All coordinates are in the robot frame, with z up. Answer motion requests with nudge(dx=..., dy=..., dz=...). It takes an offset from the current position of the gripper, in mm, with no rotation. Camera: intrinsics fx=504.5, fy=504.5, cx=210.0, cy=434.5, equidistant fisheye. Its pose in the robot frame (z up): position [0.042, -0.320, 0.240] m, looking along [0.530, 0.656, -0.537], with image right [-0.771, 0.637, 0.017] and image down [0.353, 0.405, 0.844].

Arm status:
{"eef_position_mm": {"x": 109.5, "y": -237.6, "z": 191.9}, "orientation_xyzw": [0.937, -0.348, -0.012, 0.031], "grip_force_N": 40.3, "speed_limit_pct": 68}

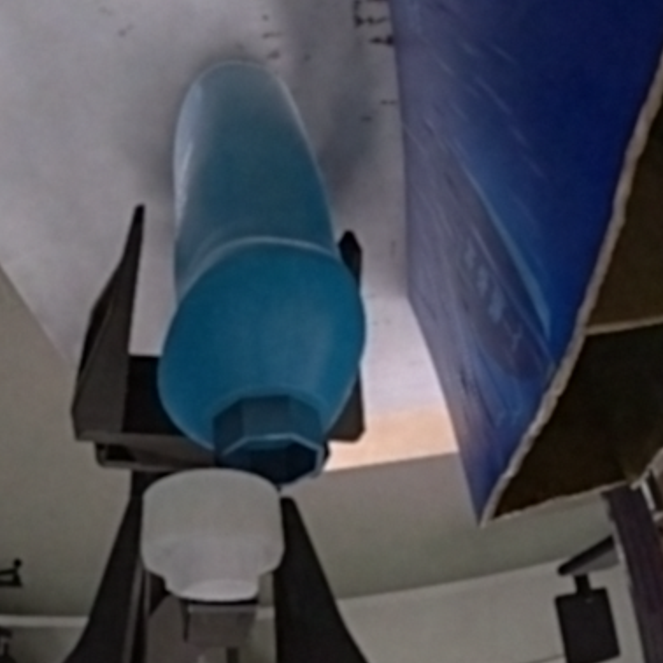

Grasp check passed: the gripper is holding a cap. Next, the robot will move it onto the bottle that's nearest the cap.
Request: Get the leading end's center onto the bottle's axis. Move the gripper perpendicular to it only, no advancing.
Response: nudge(dx=-14.8, dy=3.1, dz=0.0)
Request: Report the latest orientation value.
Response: [0.937, -0.348, -0.012, 0.031]
